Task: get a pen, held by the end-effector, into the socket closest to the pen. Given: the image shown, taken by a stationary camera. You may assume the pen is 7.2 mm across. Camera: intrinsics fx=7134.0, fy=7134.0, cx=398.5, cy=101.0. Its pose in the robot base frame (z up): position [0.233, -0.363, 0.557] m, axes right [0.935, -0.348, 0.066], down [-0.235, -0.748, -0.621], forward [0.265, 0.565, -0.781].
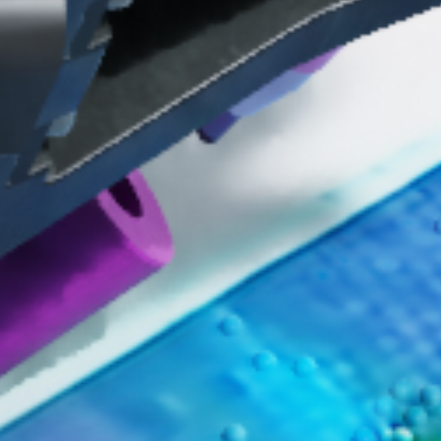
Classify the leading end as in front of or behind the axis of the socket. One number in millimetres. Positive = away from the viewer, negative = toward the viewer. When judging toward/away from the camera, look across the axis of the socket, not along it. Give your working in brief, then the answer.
Leading end at (205, 134), socket at (113, 177)
Gap along the axis ≈ 12.7 mm
Pushed straight in, it lands at (101, 205)
Its miss has a component of 25.2 px toward the viewer
Scale that way ≈ 2.66 px/mm
Offset = 25.2 / 2.66 = 9.5 mm
Answer: -9.5

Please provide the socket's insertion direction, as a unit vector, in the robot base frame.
[-0.83, 0.00, -0.56]

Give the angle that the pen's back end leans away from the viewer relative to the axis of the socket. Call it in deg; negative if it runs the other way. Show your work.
If it were straight, the pen would be seen about 76° from end-on
It's seen about 48° from end-on
Its back end leans 76 - 48 = 28° toward the viewer, so its leading end points away from the viewer
Answer: -28

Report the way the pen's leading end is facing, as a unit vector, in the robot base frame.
[-0.45, 0.16, -0.88]

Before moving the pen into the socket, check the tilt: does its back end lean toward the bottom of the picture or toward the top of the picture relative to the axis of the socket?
Up

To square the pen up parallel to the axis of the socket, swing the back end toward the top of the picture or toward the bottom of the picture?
Down

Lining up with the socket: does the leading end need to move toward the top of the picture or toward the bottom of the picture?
Up

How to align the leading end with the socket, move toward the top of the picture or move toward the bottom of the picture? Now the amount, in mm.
Up, 1.6 mm

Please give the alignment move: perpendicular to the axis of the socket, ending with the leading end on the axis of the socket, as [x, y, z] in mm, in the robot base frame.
[3.8, 6.9, -5.6]
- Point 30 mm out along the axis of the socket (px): (358, 12)
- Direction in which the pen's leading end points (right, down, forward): [-0.53, 0.53, 0.65]
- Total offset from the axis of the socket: 9.6 mm
